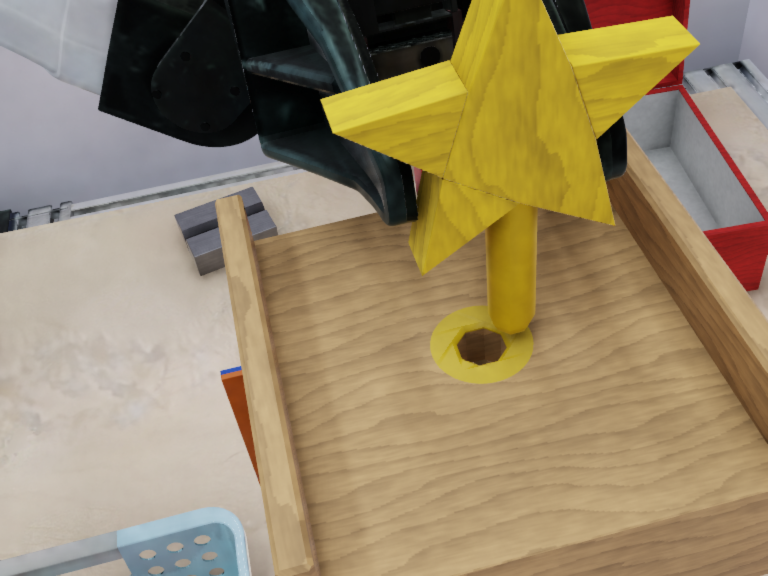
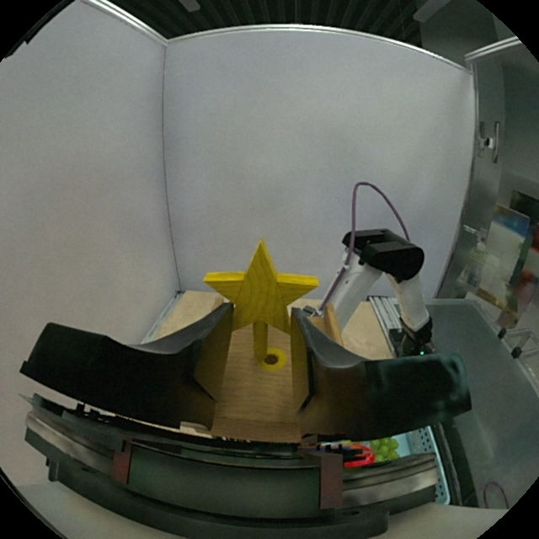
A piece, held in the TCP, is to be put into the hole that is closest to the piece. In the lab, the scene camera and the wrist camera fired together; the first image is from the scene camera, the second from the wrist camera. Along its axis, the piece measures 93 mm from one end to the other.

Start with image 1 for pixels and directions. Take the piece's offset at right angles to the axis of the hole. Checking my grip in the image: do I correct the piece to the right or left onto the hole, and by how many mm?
Left, 7.1 mm

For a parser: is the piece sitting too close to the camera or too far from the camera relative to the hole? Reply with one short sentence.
It is too far from the camera.
